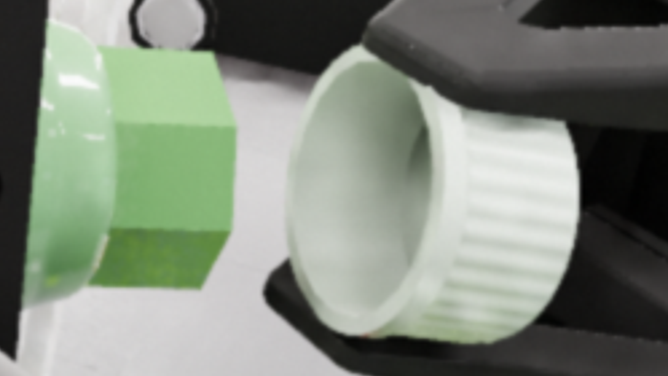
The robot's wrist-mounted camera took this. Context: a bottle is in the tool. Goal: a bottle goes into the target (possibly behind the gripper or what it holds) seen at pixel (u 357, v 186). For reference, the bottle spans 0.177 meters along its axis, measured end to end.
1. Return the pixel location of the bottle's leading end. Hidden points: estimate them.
(188, 165)
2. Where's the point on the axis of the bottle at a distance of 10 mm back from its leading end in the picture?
(99, 162)
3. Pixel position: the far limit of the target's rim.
(295, 178)
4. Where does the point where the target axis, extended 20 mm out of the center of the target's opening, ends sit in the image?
(187, 165)
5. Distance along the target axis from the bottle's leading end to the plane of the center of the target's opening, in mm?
19.7 mm
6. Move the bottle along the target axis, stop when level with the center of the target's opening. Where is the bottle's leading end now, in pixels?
(355, 186)
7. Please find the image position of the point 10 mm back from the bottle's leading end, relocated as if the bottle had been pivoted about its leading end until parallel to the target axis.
(100, 154)
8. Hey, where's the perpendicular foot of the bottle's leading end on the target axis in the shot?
(190, 165)
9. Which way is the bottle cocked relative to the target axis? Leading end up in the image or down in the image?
Up
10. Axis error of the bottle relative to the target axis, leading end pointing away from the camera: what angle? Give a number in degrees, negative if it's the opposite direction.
-2
